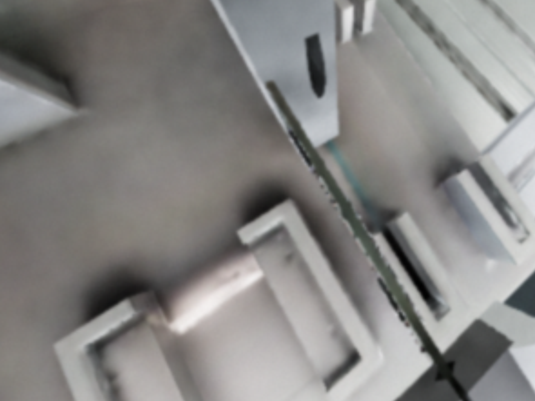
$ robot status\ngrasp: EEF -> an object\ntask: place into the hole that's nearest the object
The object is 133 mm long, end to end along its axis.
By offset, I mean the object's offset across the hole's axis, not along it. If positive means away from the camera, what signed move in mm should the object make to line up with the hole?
-5 mm

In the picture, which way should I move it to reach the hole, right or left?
right

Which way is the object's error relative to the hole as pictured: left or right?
Left
